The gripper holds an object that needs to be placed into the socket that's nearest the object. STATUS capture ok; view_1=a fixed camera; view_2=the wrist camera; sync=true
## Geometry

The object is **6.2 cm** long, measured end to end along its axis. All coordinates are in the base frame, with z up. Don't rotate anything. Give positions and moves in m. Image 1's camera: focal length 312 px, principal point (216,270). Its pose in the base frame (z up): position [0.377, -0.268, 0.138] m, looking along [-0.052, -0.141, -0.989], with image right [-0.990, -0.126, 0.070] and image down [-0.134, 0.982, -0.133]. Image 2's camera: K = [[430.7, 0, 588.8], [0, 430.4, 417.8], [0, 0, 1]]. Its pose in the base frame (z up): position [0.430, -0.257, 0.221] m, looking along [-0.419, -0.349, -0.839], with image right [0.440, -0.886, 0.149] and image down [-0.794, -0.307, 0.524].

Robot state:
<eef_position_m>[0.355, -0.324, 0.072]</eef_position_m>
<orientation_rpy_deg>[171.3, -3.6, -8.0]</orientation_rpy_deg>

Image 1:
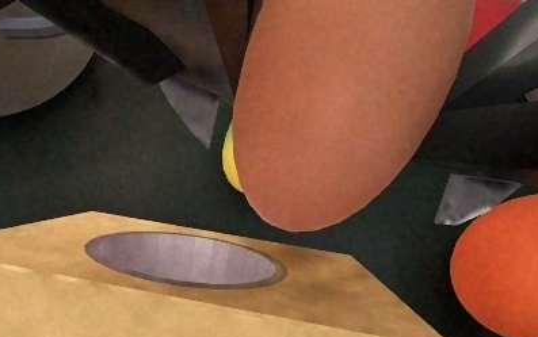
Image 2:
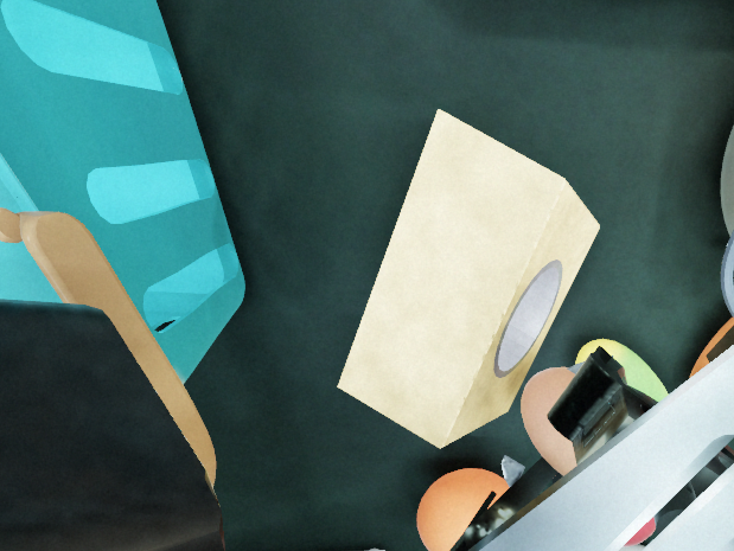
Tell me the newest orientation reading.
[171.3, -3.6, -8.0]
